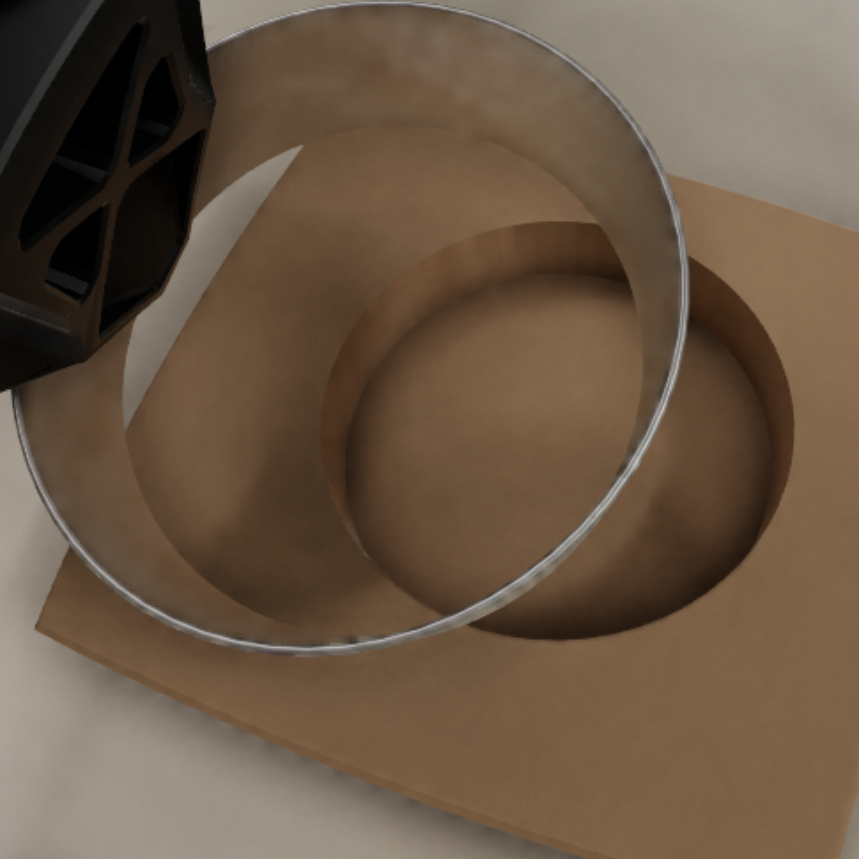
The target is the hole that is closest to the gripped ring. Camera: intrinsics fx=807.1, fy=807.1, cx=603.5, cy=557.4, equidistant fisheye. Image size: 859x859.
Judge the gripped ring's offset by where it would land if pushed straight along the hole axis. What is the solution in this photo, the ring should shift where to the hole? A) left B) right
B
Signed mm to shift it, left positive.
-16.4 mm
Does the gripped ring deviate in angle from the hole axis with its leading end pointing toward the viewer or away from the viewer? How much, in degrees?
Away, 15°
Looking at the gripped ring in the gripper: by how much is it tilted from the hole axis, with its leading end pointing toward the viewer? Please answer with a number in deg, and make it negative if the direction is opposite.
-15
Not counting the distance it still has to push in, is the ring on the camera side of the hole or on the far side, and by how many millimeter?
On the camera side, 1.5 mm.
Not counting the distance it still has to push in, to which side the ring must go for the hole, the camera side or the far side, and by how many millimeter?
To the far side, 1.5 mm.
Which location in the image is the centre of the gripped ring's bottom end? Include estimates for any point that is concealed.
(367, 357)
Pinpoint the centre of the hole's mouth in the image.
(557, 401)
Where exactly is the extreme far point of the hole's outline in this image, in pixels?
(512, 225)
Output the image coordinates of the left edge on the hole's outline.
(321, 453)
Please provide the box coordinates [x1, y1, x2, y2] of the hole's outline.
[322, 221, 793, 640]
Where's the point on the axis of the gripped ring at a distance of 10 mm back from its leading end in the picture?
(341, 315)
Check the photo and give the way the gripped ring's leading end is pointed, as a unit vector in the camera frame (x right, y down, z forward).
[-0.09, 0.06, 0.99]
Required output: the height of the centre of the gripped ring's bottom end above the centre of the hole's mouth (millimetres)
17.3 mm
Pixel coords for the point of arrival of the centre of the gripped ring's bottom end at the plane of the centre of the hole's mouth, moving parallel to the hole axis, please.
(403, 446)
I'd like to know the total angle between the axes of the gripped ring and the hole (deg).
15°
